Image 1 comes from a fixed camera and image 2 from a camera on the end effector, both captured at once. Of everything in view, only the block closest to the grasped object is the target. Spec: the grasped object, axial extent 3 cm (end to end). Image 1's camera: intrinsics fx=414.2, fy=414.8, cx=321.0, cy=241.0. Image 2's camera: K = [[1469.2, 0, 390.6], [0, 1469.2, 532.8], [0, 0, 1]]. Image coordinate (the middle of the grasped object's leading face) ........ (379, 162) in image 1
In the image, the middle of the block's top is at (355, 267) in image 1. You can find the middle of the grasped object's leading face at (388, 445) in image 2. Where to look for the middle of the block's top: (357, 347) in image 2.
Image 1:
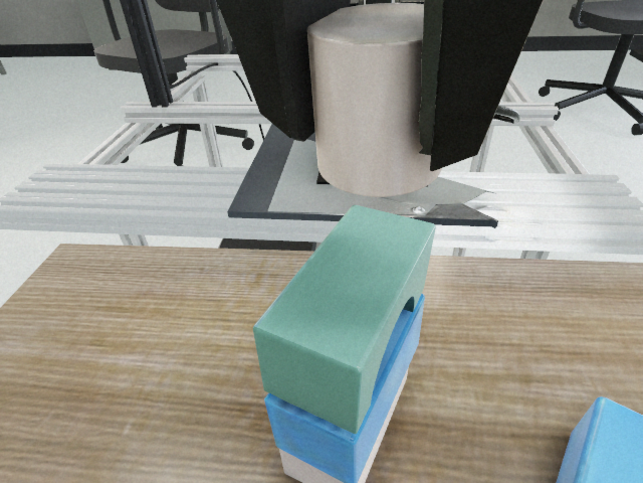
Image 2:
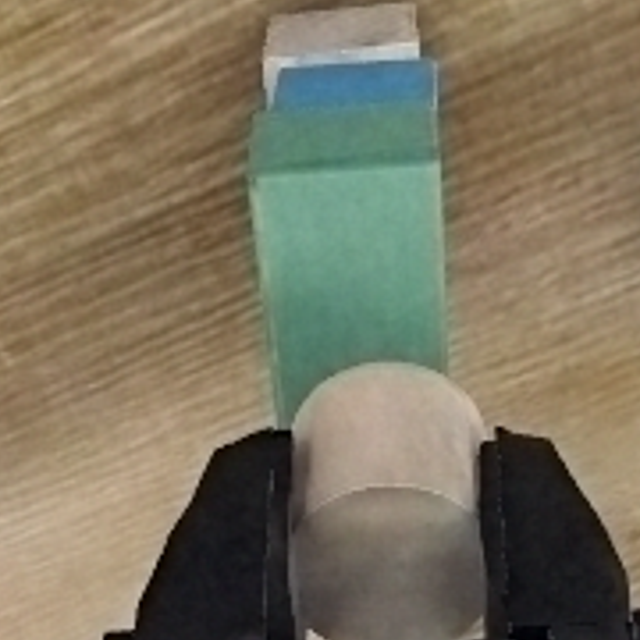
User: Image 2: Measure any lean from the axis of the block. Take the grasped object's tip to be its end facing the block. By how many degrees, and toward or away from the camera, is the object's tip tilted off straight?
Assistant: 3 degrees, toward the camera.
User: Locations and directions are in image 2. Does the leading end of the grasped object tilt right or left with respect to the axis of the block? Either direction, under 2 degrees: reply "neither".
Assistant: neither
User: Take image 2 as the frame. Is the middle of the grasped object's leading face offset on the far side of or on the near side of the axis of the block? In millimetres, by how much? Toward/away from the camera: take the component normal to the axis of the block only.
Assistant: Near side, 1.6 mm
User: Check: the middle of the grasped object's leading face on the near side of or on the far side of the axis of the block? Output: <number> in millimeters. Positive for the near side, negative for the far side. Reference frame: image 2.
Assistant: 1.6
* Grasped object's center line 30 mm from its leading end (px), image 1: (383, 20)
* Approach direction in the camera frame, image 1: [0.04, 0.78, 0.62]
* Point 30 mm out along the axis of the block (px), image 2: (355, 441)
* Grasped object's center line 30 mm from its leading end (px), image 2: (390, 575)
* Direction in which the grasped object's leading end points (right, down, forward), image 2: [-0.01, -0.61, 0.79]
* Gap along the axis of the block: 33.8 mm
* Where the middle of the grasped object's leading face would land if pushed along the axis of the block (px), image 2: (386, 338)
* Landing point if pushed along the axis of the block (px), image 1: (373, 269)
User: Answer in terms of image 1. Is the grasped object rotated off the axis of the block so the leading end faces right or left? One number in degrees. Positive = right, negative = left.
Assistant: 1
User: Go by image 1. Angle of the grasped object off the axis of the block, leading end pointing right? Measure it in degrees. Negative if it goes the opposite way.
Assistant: 1
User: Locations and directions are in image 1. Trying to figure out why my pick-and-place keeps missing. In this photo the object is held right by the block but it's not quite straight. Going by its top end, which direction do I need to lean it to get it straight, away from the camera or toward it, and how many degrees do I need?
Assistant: Away from the camera, 2°
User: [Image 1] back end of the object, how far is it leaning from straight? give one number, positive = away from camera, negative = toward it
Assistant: -2°
